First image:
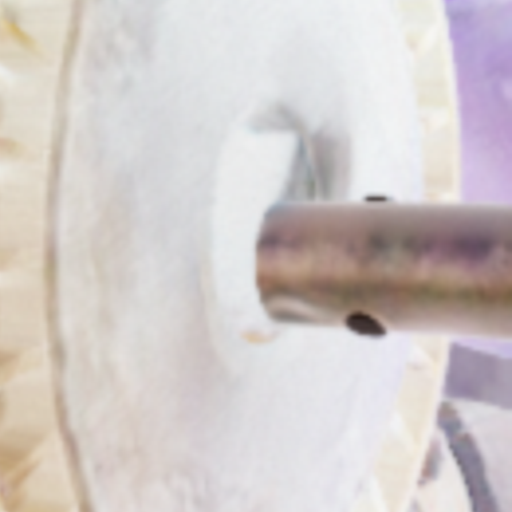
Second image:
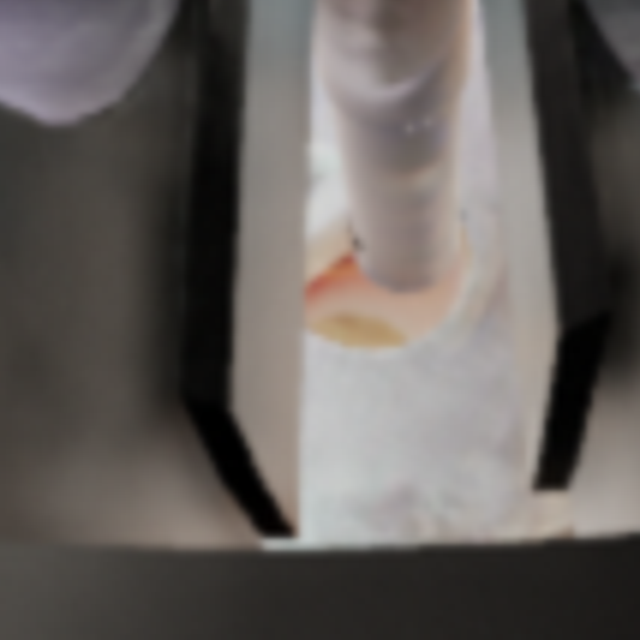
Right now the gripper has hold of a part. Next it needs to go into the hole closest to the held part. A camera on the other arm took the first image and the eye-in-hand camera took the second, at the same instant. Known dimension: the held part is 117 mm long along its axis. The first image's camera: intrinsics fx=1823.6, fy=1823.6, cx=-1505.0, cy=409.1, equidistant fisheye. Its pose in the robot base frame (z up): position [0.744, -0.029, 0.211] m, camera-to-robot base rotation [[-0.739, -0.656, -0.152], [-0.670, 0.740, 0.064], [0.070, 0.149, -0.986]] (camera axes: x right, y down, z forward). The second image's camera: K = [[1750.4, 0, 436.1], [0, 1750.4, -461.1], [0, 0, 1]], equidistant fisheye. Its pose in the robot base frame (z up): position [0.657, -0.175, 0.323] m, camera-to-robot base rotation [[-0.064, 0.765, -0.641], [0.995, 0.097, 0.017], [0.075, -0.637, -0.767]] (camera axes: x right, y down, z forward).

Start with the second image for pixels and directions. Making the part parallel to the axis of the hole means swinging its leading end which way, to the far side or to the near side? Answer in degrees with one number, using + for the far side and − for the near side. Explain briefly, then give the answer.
Leading end at (406, 245)
50 mm back along its center line: (397, 122)
If it were straight, that would be at (433, 117)
The difference has a component of 10.9 px to the near side
At about 8.4 px/mm, that's 10.9 / 8.4 = 1.3 mm
Its back end leans asin(1.3 / 50) = 1° that way, so its leading end points to the far side
Final answer: -1
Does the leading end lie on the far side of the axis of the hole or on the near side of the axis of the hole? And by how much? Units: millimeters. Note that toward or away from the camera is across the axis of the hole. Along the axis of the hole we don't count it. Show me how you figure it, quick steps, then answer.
The second image: leading end at (406, 245), hole at (370, 254)
The first image: leading end at (278, 262), hole at (267, 226)
Let g be the gap along the axis, d the offset away from the second image's camera, and s the offset to the right in the second image
s ≈ 4.6 mm
In the second image it looks 2.0 mm out along the axis: 0.28 g + 0.96 d - 0.03 s = 2.0
In the first image it looks 1.7 mm out along the axis: 0.86 g + 0.34 d - 0.37 s = 1.7
Solving: g = 3.5 mm, d = 1.2 mm
Final answer: Far side, 1.2 mm
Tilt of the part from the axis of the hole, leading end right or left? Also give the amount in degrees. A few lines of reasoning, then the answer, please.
Leading end at (406, 245)
50 mm back along its center line: (397, 122)
If it were straight, that would be at (433, 117)
The difference has a component of 34.4 px left
At about 9.16 px/mm, that's 34.4 / 9.16 = 3.8 mm
Its back end leans asin(3.8 / 50) = 4° that way, so its leading end points right
Final answer: Right, 4 deg
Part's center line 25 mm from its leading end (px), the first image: (454, 269)
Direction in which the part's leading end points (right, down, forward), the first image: [-0.11, -0.08, 0.99]
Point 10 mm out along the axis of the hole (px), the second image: (373, 234)
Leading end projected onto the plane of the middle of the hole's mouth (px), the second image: (404, 252)
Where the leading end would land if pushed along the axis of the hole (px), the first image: (255, 259)
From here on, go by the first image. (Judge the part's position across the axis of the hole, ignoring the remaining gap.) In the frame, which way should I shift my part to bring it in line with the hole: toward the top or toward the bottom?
top
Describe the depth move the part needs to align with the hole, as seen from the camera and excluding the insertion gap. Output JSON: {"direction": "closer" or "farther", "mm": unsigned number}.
{"direction": "farther", "mm": 2.5}
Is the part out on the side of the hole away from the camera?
No
